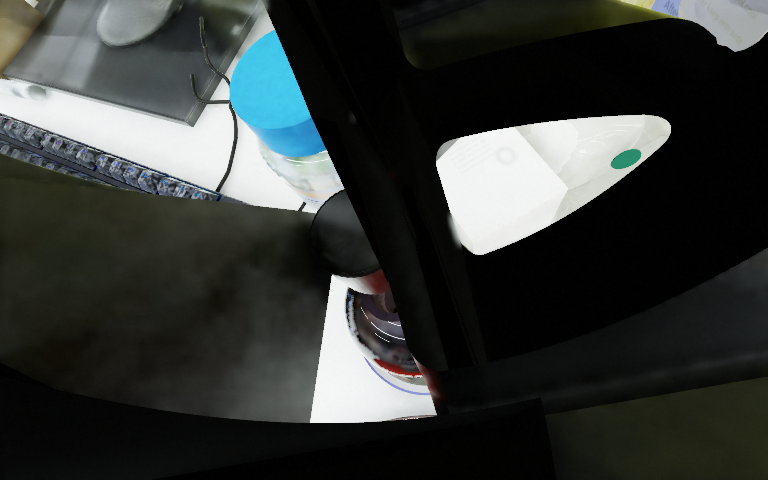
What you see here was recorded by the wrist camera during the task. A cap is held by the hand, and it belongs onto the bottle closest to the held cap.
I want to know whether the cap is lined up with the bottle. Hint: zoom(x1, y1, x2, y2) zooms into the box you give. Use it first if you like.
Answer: zoom(260, 160, 450, 350)
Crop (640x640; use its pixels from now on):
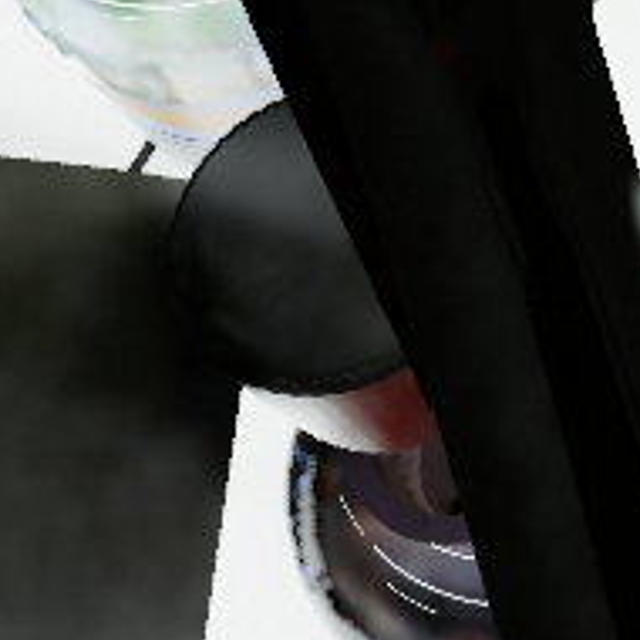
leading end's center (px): [392, 311]
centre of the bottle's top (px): [449, 429]
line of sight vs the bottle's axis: 16 degrees
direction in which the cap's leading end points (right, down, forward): [0.24, 0.35, 0.90]
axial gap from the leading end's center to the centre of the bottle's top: 10.4 mm
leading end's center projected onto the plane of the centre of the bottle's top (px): [417, 340]
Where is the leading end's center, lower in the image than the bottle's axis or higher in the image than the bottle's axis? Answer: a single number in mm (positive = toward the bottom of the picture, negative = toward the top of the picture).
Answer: -9.1
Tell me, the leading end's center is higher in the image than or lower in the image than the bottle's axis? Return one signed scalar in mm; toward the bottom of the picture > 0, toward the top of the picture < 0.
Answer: -9.1
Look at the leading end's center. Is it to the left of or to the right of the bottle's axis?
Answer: left
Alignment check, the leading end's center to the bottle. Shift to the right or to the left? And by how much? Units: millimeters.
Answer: 3.2 mm right
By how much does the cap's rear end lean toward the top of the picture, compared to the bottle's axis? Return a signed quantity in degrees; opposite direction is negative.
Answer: 2
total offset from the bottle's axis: 9.7 mm
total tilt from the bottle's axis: 3 degrees
